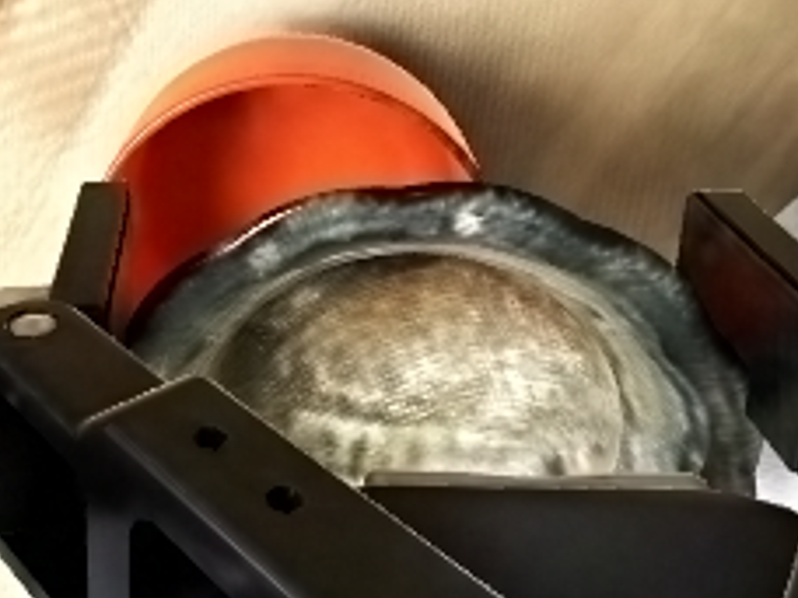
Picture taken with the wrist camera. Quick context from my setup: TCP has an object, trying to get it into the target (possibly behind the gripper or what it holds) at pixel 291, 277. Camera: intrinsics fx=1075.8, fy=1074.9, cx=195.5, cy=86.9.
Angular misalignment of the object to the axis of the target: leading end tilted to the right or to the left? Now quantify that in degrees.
0 degrees
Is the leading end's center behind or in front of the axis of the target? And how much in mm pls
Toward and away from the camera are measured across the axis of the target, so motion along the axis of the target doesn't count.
9.3 mm behind
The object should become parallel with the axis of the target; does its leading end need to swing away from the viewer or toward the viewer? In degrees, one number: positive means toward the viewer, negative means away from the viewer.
0
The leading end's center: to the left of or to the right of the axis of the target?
Right
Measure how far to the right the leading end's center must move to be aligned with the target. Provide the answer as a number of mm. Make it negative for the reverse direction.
-16.8
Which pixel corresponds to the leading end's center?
(398, 373)
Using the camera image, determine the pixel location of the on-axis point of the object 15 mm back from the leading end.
(407, 431)
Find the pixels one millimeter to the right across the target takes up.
5.7
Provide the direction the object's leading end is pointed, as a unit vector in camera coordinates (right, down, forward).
[0.09, -0.32, 0.94]
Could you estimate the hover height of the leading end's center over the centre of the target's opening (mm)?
16.5
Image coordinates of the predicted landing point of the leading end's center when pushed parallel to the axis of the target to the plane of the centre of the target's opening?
(390, 320)
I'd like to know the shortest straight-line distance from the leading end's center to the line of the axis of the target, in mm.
19.2
